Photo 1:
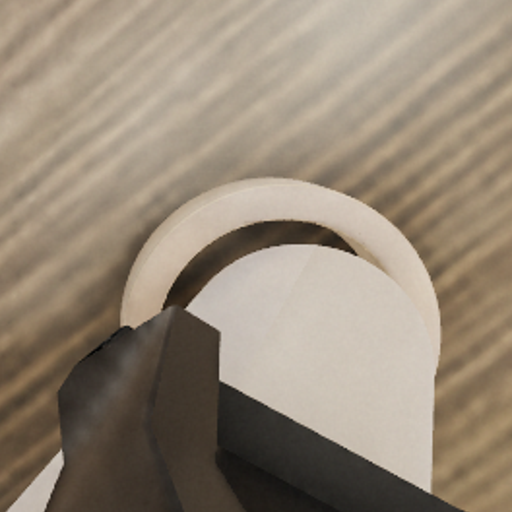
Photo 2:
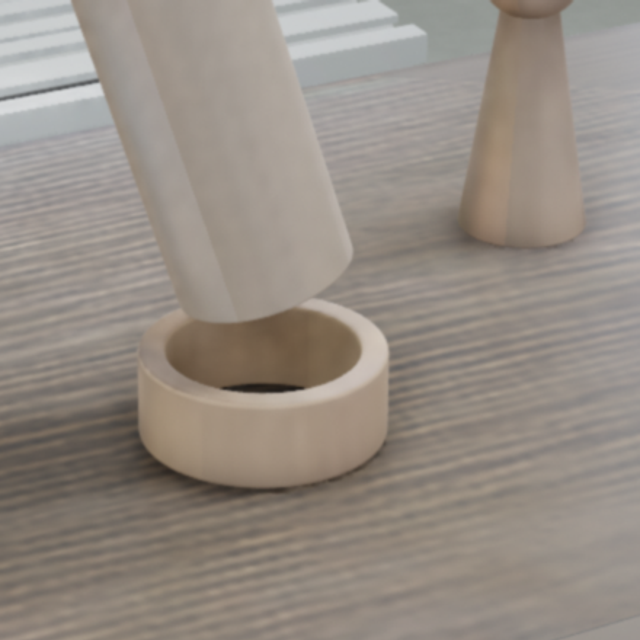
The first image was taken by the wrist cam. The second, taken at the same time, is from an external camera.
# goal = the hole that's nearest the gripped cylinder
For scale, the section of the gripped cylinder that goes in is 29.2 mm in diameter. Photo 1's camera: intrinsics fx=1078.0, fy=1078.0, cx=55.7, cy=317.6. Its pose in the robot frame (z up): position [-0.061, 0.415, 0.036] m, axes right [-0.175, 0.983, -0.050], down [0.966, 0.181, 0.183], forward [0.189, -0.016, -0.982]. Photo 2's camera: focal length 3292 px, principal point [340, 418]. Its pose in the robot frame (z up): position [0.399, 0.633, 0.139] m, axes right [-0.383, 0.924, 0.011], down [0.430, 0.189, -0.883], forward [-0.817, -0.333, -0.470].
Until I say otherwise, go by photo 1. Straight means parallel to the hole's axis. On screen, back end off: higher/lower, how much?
Lower, 5°
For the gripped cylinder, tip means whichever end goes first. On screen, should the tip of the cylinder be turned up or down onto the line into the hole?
down
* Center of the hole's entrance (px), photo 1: [280, 343]
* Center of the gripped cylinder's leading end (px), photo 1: [301, 366]
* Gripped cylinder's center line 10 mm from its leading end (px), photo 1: [290, 393]
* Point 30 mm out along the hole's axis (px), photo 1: [326, 405]
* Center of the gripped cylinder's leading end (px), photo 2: [266, 276]
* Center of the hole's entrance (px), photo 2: [263, 346]
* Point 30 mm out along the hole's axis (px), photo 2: [263, 176]
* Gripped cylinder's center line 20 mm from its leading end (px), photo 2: [228, 167]
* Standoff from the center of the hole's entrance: 12.6 mm
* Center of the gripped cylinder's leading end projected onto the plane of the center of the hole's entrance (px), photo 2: [266, 347]
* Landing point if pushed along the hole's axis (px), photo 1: [284, 344]
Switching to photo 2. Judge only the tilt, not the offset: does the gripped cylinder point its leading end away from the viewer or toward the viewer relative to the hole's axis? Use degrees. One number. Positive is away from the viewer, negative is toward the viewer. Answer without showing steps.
+1
